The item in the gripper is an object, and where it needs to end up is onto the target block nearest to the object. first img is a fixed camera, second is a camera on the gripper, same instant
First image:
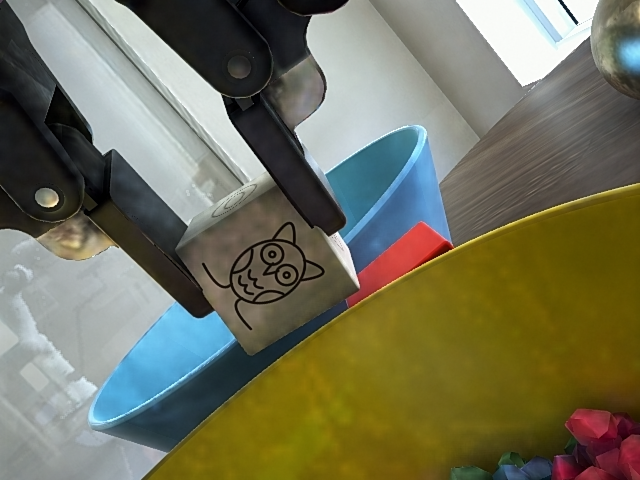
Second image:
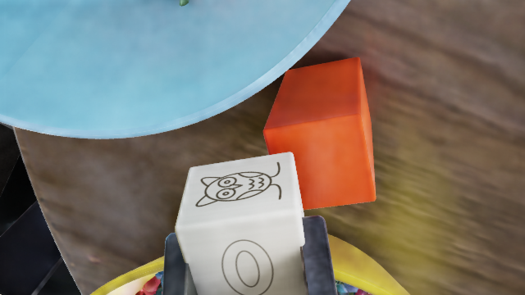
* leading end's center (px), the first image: [303, 300]
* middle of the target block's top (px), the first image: [388, 266]
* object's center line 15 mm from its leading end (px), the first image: [269, 251]
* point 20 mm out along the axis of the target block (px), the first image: [336, 206]
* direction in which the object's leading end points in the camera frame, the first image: [0.54, 0.80, 0.26]
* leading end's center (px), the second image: [250, 202]
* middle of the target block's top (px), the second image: [319, 166]
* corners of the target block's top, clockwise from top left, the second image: [261, 130], [361, 114], [376, 202], [283, 214]
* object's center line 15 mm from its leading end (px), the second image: [249, 233]
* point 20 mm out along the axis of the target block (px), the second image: [315, 202]
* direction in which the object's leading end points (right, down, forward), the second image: [0.00, -0.46, 0.89]
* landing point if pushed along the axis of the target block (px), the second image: [255, 188]
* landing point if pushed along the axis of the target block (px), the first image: [326, 325]
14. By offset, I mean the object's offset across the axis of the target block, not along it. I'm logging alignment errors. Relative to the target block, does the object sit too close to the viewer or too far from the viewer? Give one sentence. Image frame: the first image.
It sits too close to the viewer.
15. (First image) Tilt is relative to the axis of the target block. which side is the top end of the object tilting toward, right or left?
right
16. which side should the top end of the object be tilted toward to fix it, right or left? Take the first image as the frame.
left
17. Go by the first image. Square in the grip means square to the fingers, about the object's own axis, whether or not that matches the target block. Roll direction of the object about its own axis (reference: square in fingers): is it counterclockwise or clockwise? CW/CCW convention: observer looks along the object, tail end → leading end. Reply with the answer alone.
counterclockwise
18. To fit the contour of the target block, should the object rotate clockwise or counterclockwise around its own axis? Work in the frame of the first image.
counterclockwise
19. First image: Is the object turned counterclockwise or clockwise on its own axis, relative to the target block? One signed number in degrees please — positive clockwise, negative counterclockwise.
4
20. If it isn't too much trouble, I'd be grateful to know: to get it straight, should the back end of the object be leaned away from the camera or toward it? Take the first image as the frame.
Away
